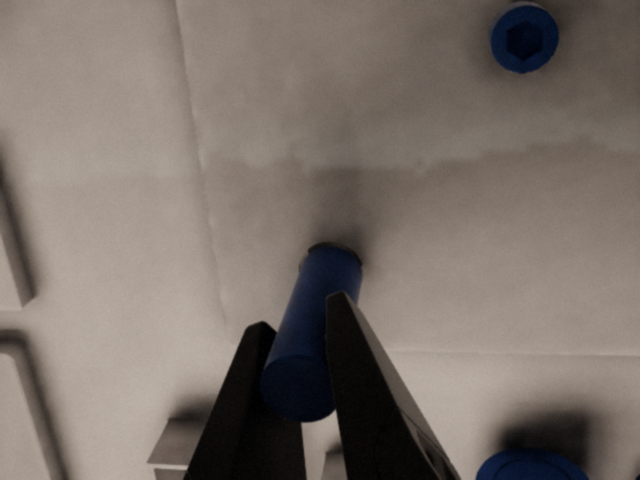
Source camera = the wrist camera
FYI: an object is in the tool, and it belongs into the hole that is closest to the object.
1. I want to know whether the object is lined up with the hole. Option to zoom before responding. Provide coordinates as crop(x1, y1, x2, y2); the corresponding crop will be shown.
crop(200, 190, 430, 420)
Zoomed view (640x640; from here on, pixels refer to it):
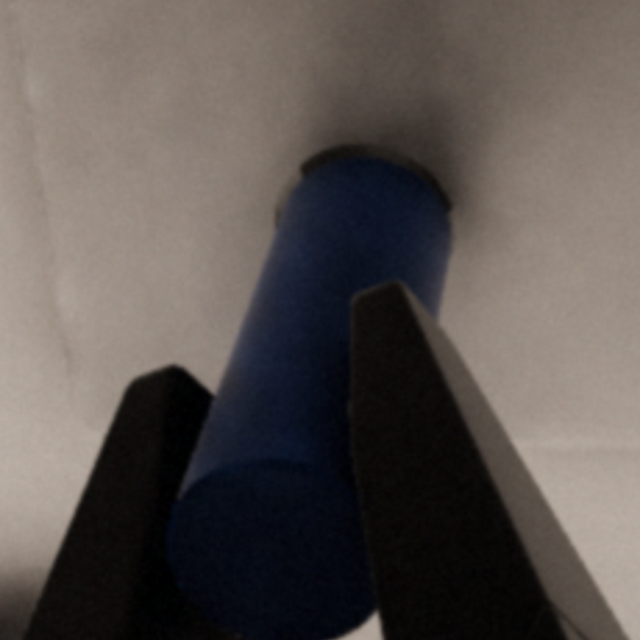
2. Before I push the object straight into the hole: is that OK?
Yes. It's lined up and straight, so push it straight in.
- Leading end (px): (366, 232)
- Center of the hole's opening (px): (364, 226)
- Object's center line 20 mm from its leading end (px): (336, 343)
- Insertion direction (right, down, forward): [0.15, -0.42, 0.90]
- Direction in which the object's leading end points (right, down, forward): [0.14, -0.41, 0.90]
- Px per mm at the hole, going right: 10.7
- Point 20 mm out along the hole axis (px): (333, 336)
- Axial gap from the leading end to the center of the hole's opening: 1.2 mm
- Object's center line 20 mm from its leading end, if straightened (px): (335, 344)
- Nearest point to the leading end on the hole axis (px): (363, 232)
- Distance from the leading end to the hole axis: 0.3 mm
